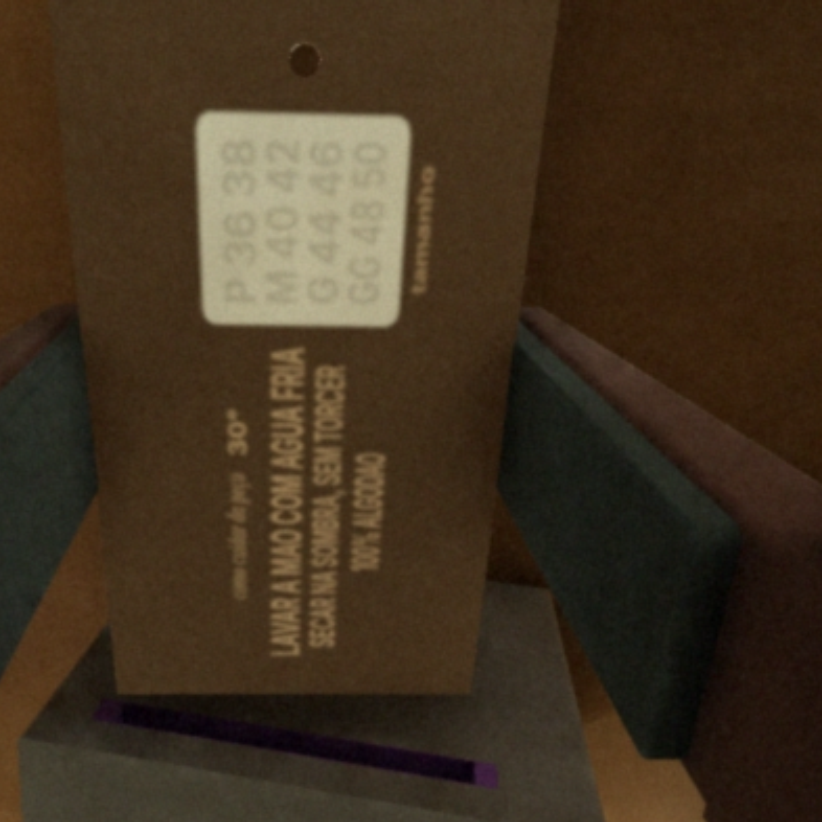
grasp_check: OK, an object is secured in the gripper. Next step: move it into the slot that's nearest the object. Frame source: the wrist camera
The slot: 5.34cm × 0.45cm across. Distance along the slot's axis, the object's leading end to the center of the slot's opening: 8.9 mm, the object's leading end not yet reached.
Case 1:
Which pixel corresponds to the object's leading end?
(295, 691)
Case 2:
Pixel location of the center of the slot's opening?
(291, 741)
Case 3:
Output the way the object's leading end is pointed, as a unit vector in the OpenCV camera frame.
[-0.02, 0.91, 0.41]
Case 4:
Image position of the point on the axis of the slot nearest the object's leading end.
(295, 690)
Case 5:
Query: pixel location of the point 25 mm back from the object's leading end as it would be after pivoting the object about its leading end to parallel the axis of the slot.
(307, 532)
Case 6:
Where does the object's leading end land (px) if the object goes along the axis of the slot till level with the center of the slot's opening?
(291, 742)
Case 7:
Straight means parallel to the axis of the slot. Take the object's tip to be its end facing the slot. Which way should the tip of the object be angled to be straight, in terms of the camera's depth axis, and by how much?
Toward the camera, 4°
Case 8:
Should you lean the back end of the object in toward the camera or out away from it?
away
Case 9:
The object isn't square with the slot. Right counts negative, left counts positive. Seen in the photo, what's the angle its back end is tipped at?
3°
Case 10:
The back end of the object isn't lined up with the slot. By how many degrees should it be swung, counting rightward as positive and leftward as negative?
+3°
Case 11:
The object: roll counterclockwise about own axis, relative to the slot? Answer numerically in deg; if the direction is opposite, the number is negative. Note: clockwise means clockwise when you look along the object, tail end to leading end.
11
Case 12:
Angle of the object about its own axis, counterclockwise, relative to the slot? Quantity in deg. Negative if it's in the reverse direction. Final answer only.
11
